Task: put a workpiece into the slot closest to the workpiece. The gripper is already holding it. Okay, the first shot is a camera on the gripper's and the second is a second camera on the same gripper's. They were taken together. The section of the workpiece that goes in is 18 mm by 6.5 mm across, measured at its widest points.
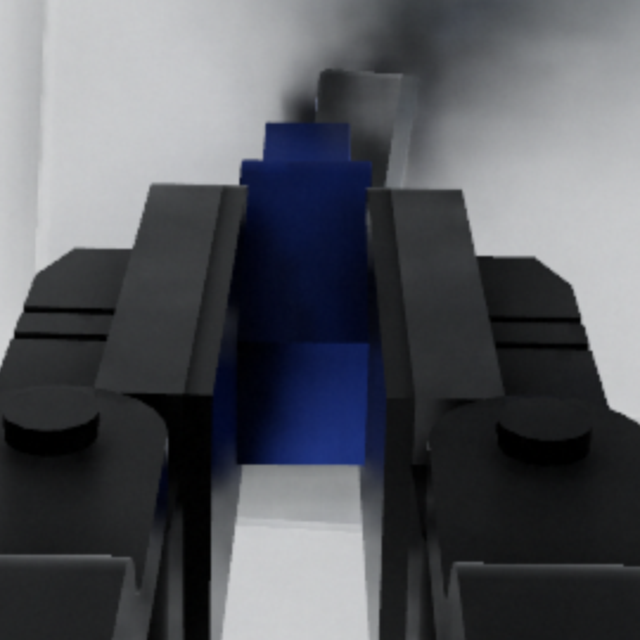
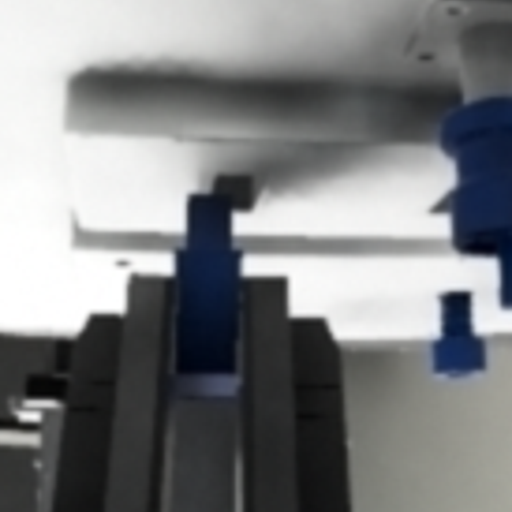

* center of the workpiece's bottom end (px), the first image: x=306, y=227
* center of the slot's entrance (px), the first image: x=356, y=172
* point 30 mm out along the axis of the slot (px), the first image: x=363, y=453
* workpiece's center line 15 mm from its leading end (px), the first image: x=304, y=323
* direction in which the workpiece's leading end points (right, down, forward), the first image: [-0.01, -0.36, 0.93]
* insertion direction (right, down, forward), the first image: [-0.02, -0.58, 0.82]
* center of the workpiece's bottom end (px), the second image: x=210, y=223
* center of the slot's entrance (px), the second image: x=236, y=194
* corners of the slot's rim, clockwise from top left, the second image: x=216, y=174, x=270, y=176, x=253, y=212, x=206, y=211
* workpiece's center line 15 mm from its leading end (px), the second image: x=208, y=314
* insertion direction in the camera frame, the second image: [0.01, -0.91, 0.41]
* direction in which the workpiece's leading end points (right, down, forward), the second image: [0.03, -0.78, 0.62]
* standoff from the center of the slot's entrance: 3.9 mm
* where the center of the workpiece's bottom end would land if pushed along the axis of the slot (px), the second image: x=210, y=199
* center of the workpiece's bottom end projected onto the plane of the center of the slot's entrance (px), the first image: x=307, y=195
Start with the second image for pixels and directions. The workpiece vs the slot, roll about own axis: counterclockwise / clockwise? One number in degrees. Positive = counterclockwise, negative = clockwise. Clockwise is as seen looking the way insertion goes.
5
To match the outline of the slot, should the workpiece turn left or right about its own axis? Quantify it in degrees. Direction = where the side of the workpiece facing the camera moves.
right, 5 degrees
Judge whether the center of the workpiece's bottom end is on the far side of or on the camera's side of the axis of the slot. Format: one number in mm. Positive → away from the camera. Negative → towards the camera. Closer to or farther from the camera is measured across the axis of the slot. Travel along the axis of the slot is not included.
2.4
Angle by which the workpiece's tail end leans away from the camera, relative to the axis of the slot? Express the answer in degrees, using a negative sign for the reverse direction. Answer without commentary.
-14
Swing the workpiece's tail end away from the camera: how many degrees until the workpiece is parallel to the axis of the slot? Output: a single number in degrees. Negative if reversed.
14
